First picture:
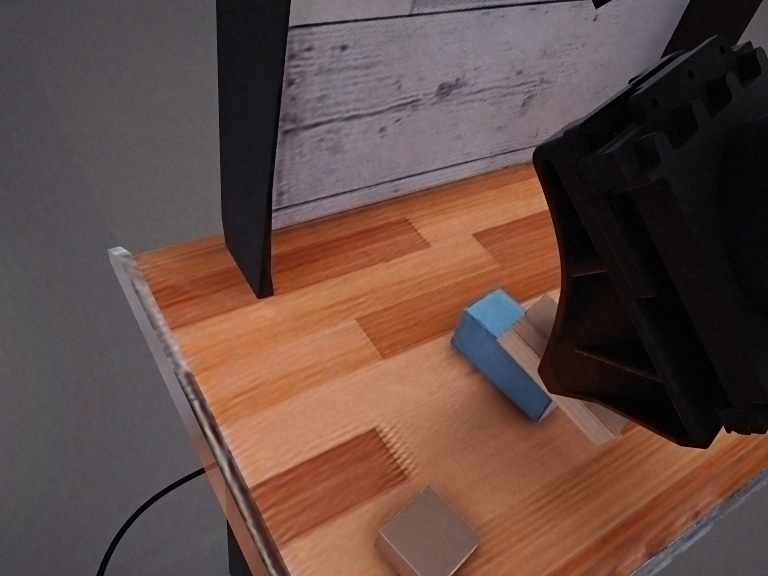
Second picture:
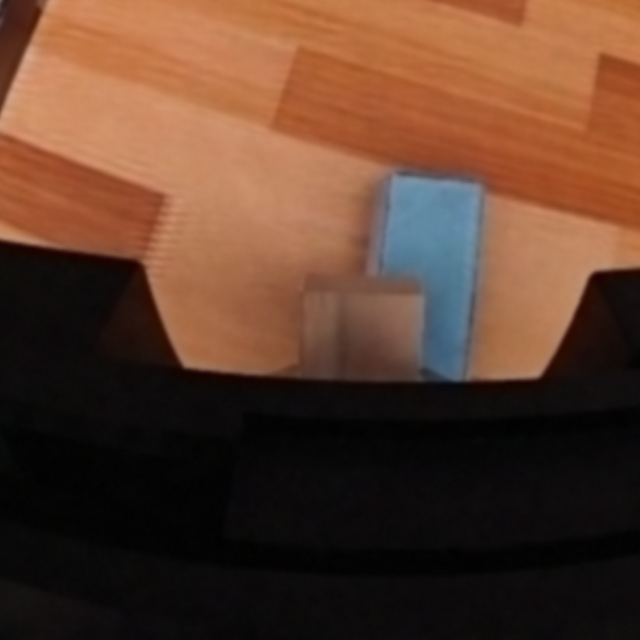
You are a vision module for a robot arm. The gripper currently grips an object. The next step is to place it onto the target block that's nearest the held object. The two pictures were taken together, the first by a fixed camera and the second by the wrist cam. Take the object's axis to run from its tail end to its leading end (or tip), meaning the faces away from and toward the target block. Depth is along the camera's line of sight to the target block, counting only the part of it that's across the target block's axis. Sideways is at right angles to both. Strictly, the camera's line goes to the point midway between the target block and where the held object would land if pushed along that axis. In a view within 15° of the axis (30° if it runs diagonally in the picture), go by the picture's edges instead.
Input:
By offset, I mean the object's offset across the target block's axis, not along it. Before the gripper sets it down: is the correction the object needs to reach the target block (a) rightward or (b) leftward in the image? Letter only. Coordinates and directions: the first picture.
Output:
b
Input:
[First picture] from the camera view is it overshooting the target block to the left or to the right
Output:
to the right
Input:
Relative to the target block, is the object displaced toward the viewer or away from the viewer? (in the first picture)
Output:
Toward the viewer
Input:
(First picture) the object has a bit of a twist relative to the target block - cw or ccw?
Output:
ccw
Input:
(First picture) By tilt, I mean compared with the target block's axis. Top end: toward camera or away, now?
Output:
toward
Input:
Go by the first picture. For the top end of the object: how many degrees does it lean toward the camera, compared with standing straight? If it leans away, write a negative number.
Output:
+10.5°
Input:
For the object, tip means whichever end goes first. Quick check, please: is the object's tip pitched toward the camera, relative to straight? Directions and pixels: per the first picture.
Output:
No
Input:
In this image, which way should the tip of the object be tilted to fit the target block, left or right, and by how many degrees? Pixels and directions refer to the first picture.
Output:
Right, 13.6 degrees
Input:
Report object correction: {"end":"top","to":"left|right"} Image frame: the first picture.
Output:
{"end":"top","to":"left"}
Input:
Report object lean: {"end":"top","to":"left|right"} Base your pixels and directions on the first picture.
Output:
{"end":"top","to":"right"}
